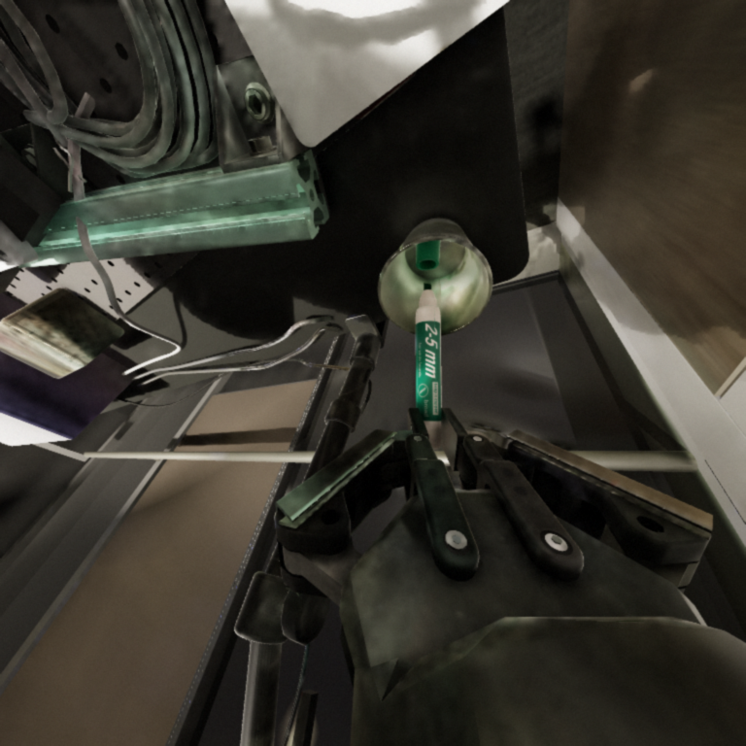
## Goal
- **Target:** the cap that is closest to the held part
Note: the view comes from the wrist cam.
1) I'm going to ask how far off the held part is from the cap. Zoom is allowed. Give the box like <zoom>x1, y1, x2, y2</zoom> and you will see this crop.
<zoom>380, 220, 480, 320</zoom>
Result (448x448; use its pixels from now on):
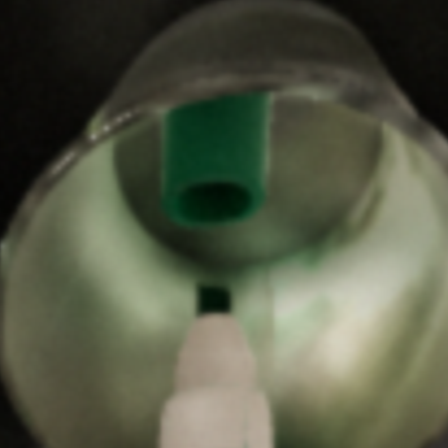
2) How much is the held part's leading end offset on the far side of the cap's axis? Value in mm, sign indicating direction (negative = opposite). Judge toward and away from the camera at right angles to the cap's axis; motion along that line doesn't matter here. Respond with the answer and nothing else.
0
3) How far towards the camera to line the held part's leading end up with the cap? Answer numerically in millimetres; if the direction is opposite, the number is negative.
0
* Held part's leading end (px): x=210, y=284
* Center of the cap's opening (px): x=212, y=202
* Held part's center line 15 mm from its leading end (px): x=210, y=375
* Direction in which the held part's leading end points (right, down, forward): [0.02, -0.99, 0.14]
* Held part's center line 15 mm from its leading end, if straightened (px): x=209, y=376
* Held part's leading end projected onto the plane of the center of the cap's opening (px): x=211, y=202
